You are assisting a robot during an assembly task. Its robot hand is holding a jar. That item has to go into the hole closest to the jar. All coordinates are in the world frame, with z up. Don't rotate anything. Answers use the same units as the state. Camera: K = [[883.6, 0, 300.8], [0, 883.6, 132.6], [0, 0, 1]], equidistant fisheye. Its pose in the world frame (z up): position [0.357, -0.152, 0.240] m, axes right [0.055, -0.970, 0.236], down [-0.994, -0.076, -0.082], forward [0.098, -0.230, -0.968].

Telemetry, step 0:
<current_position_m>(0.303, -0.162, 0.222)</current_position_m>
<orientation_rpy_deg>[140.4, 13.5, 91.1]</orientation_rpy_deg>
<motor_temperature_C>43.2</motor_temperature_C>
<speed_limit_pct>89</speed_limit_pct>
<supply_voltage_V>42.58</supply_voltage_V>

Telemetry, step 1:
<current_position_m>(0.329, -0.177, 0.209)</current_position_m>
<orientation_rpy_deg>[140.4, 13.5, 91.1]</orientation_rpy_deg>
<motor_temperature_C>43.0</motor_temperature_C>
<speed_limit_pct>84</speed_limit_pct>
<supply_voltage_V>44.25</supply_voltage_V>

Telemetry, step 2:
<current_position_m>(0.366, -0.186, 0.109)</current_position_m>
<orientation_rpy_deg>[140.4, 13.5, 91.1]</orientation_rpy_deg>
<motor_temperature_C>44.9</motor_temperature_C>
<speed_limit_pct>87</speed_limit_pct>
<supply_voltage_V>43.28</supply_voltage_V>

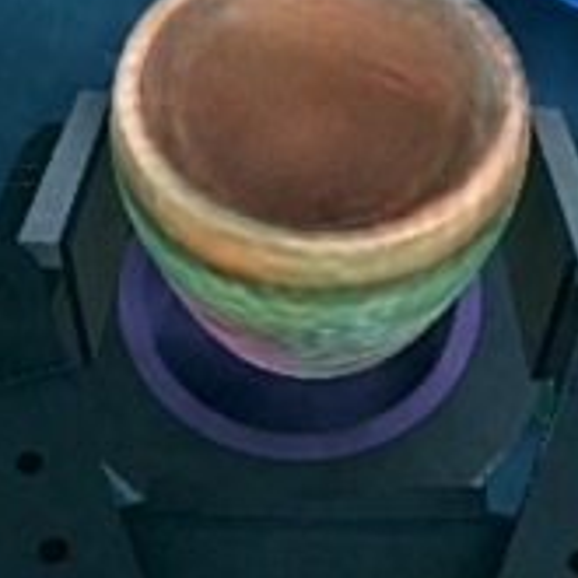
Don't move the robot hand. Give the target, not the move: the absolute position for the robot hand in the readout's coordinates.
(0.366, -0.186, 0.109)
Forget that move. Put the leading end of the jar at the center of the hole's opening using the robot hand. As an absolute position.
(0.363, -0.185, 0.102)
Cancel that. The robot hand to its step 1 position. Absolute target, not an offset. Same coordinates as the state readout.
(0.329, -0.177, 0.209)
